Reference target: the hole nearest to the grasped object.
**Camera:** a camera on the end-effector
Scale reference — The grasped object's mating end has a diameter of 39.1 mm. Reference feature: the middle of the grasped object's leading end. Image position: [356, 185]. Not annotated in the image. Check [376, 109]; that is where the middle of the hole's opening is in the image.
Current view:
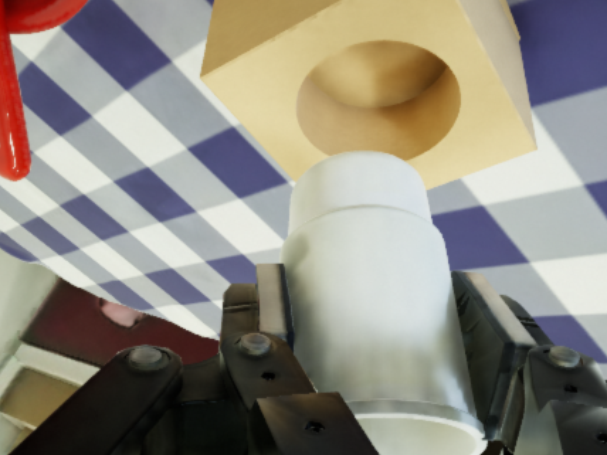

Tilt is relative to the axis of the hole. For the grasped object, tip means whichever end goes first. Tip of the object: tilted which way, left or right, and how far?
4° to the left
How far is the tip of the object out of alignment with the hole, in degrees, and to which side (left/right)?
4 degrees, left
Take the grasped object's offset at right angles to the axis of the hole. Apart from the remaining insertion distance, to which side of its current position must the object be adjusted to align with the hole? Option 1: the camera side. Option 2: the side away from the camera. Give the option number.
2
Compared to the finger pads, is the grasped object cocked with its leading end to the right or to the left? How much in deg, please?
left, 1°
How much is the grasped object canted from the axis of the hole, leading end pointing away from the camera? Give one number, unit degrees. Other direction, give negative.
-5
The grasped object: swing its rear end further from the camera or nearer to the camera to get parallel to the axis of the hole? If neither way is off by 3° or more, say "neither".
nearer
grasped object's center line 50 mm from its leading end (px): [368, 366]
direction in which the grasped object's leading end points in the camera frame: [0.02, -0.88, 0.48]
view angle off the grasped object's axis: 52°
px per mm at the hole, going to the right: 3.7
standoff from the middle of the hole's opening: 2.89 cm
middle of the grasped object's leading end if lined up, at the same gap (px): [377, 188]
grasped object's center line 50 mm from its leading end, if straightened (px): [353, 358]
